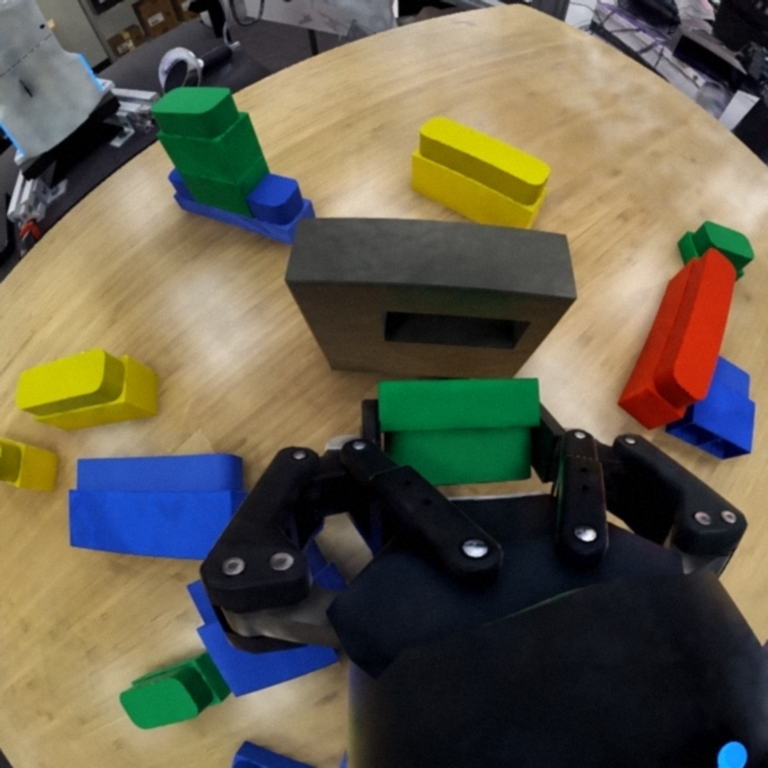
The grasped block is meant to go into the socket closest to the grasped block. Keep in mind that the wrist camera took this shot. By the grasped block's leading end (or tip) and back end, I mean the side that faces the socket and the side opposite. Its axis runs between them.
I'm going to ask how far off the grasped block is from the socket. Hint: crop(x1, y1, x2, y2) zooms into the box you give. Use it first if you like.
crop(280, 230, 590, 540)
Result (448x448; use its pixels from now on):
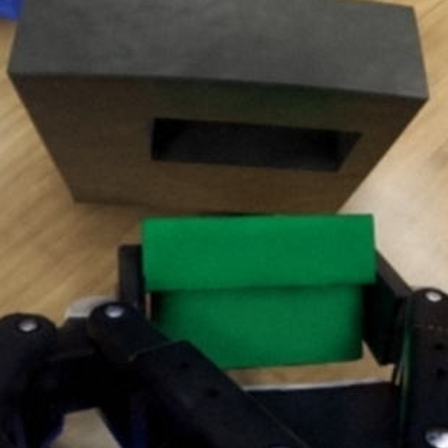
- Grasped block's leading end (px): (252, 223)
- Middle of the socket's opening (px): (250, 146)
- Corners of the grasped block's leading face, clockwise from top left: (141, 218), (374, 213), (338, 228), (143, 232)
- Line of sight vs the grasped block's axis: 83°
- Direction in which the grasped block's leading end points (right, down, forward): [-0.02, -0.99, 0.13]
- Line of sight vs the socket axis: 65°
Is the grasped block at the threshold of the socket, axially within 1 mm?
No
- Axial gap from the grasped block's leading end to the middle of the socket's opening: 2.65 cm
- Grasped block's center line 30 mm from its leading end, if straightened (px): (248, 328)
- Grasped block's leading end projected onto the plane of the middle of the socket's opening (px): (254, 139)
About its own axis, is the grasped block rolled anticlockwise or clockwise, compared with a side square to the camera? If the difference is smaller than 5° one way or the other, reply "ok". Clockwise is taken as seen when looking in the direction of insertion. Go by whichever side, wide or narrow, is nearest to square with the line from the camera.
Clockwise
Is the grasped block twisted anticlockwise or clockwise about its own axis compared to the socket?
Clockwise
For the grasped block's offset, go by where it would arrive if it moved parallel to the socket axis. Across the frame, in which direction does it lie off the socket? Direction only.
right
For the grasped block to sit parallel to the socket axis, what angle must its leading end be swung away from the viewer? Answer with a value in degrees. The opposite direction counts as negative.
+10
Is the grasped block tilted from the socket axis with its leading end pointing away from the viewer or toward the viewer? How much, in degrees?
Toward, 10°
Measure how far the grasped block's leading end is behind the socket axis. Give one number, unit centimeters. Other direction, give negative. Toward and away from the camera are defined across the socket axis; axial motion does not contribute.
-0.52
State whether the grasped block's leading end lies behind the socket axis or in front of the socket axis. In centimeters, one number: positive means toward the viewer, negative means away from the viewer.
+0.52
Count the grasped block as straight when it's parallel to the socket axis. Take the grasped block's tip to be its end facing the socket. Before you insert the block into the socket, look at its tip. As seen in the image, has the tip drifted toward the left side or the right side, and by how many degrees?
The left side, 4 degrees
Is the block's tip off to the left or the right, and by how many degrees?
The left, 4°
